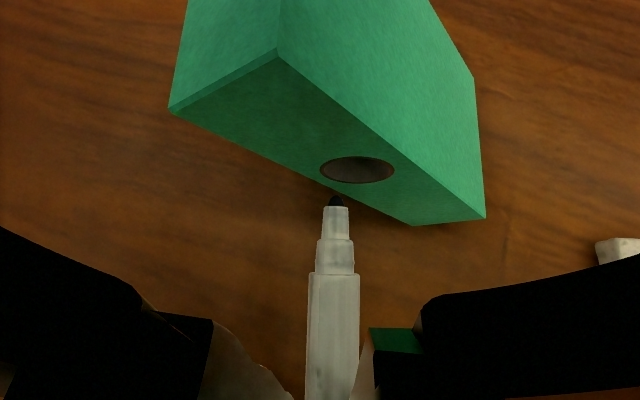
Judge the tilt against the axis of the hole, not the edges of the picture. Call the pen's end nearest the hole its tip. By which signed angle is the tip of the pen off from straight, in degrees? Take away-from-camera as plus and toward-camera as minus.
-8°
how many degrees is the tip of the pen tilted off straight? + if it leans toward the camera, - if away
+8°
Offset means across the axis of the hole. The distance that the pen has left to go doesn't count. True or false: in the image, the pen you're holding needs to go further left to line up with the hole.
False
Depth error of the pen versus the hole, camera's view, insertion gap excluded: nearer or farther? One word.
farther
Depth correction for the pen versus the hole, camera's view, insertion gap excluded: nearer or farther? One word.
nearer
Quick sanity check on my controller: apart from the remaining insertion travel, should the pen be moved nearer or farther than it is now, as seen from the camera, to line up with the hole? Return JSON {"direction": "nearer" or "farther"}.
{"direction": "nearer"}
